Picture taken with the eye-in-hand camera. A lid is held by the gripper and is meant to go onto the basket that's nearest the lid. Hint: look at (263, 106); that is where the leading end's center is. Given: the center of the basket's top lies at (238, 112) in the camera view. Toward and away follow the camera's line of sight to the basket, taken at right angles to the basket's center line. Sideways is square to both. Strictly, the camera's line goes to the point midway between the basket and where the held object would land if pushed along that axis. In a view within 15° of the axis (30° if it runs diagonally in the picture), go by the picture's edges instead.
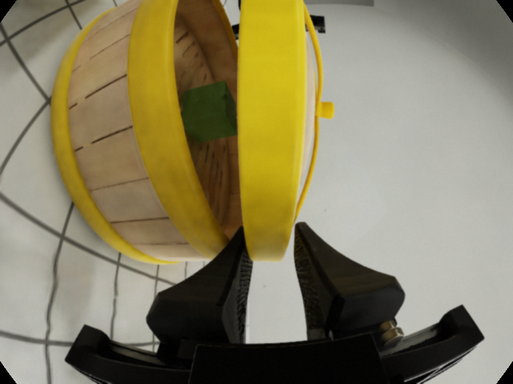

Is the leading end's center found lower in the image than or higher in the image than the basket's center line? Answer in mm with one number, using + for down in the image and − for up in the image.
-0.9

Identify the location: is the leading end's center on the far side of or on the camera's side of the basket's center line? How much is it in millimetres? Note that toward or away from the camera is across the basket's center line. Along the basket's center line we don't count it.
Hard to tell from this view: probably between 13.0 mm to the camera's side and 7.0 mm to the far side. A closer look or another angle would help.

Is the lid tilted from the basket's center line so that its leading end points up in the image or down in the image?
up

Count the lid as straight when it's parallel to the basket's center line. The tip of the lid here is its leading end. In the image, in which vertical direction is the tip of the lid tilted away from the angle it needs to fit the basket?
Up

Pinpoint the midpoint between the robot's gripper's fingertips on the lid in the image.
(270, 237)

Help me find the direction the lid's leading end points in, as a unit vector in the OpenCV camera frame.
[-0.99, -0.05, 0.09]

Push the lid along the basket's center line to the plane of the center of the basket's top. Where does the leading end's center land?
(238, 111)
